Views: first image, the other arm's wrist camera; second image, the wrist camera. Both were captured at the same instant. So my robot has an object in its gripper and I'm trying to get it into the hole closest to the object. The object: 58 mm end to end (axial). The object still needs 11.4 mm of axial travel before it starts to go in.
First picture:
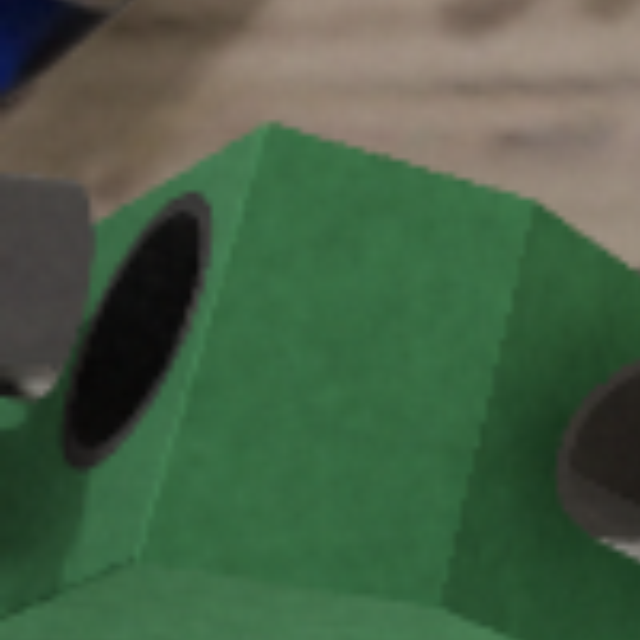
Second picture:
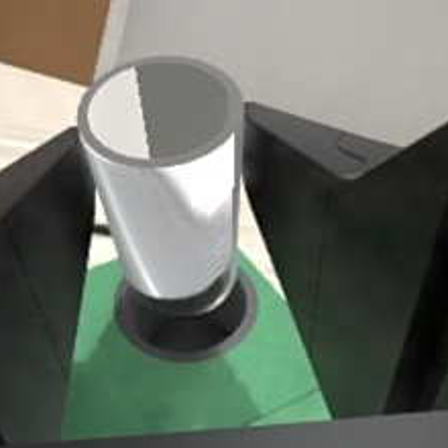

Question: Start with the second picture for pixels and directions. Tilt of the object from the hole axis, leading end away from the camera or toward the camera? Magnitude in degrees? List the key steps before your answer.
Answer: If it were straight, the object would be seen about 45° from end-on
It's seen about 34° from end-on
Its back end leans 45 - 34 = 11° toward the camera, so its leading end points away from the camera
Answer: away, 11°
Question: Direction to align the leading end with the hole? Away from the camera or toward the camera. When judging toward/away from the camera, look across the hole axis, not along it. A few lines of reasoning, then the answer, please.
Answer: The second picture: leading end at (178, 266), hole at (183, 299)
The first picture: leading end at (55, 289), hole at (136, 328)
Let g be the gap along the axis, d the offset away from the second picture's camera, and s the offset to the right in the second picture
s ≈ -0.1 mm
In the second picture it looks 9.7 mm out along the axis: 0.65 g + 0.76 d = 9.7
In the first picture it looks 10.9 mm out along the axis: 0.96 g - 0.01 d - 0.27 s = 10.9
Solving: g = 11.4 mm, d = 3.0 mm
Answer: toward
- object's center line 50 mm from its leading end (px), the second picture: (161, 136)
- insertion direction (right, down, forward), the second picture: [0.14, 0.73, 0.67]
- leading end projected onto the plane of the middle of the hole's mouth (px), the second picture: (182, 291)
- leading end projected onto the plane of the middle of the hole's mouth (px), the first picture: (144, 309)
